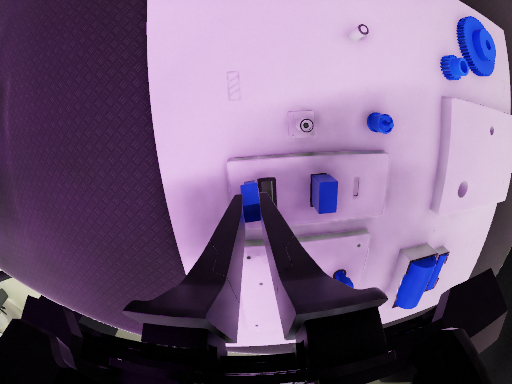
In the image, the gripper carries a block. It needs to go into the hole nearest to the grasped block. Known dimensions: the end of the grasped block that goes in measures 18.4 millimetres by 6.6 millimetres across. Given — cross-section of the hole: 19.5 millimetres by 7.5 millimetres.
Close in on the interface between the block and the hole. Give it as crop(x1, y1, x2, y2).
crop(210, 160, 310, 260)
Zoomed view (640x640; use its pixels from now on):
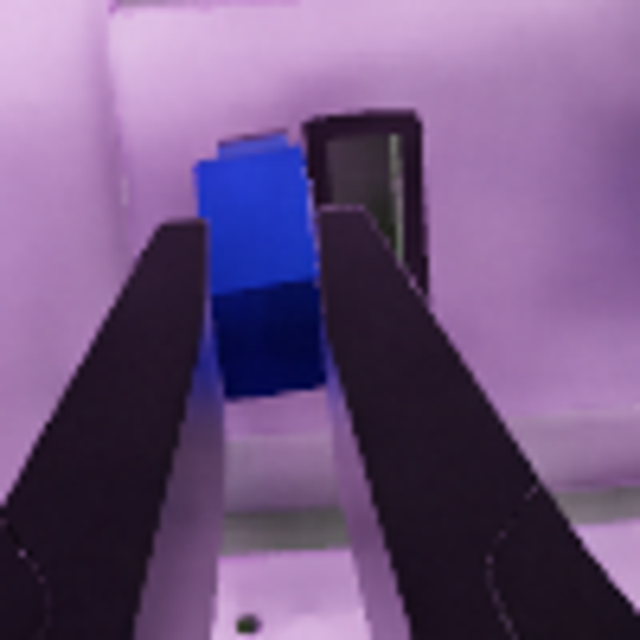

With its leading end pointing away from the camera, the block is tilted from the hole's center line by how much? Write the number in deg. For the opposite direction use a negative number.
0

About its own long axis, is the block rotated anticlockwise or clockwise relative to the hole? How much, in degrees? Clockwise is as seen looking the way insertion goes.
6° anticlockwise

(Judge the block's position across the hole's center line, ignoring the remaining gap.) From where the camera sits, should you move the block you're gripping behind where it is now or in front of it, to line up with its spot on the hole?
Behind

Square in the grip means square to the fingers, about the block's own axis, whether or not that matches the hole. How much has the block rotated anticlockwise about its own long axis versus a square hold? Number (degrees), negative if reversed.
6
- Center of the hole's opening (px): x=367, y=224
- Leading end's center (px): x=269, y=223
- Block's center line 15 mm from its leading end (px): x=269, y=286
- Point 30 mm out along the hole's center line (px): x=391, y=350
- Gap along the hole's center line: 11.5 mm
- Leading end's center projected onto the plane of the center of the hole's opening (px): x=268, y=183
